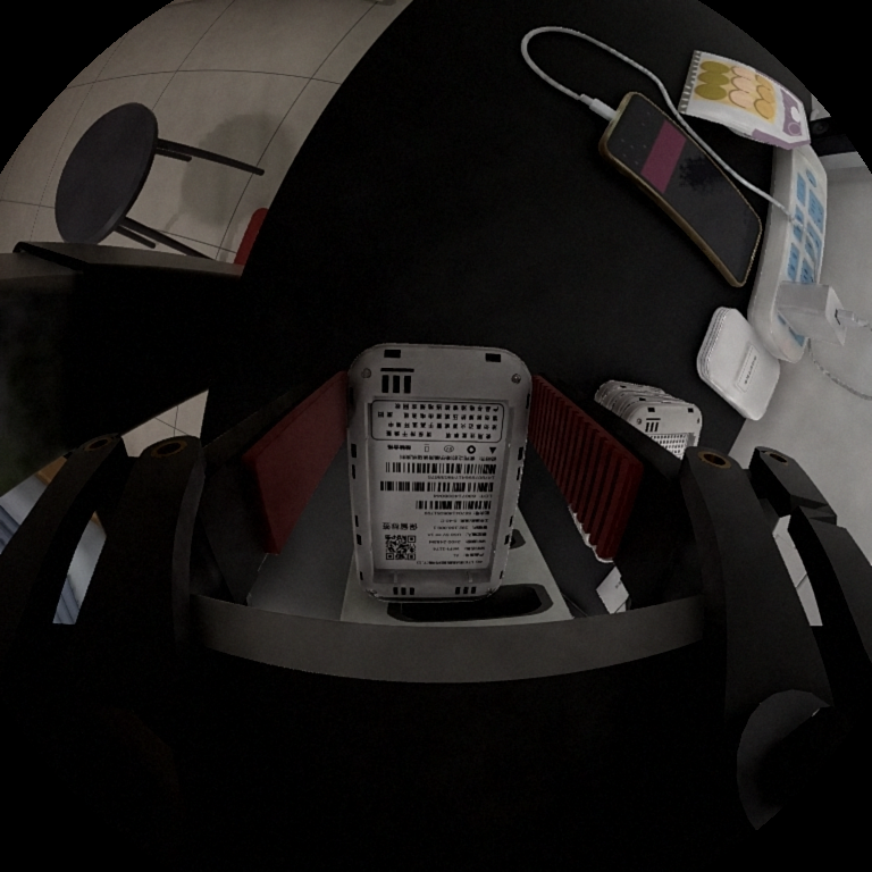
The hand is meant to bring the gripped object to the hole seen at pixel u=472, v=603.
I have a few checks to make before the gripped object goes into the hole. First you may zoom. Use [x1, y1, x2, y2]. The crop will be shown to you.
[170, 190, 650, 670]
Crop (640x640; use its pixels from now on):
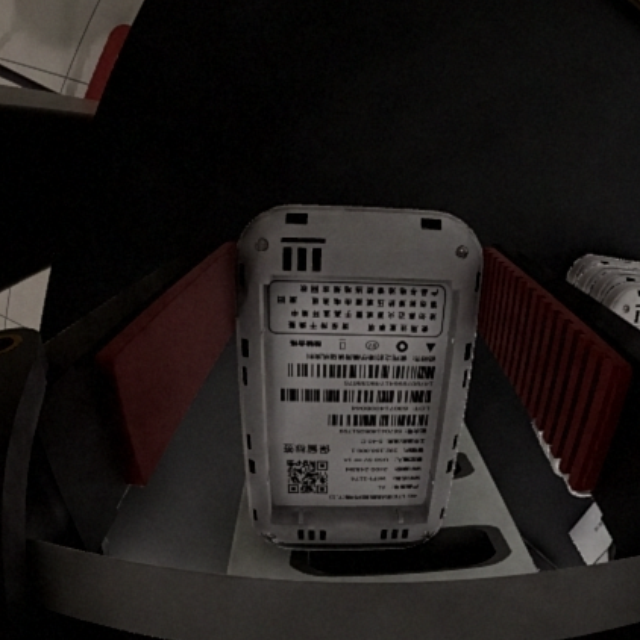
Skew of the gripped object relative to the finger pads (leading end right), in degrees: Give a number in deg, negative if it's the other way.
-1
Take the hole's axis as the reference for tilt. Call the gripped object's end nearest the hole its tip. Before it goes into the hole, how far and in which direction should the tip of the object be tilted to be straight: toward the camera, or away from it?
2° away from the camera
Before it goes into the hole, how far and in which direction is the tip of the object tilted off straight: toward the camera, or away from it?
2° toward the camera
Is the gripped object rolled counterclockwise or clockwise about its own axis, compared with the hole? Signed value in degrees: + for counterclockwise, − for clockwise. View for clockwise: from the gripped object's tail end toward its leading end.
0
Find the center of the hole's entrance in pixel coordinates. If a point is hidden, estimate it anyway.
(403, 551)
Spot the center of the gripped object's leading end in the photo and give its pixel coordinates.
(346, 542)
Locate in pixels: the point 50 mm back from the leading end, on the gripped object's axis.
(352, 418)
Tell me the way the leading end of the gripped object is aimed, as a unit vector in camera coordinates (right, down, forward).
[-0.04, 0.95, 0.32]
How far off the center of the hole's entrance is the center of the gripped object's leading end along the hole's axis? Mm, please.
4.2 mm
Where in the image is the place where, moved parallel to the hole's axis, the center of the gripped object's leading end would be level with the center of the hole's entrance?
(346, 550)
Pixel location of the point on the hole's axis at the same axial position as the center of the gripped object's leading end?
(404, 543)
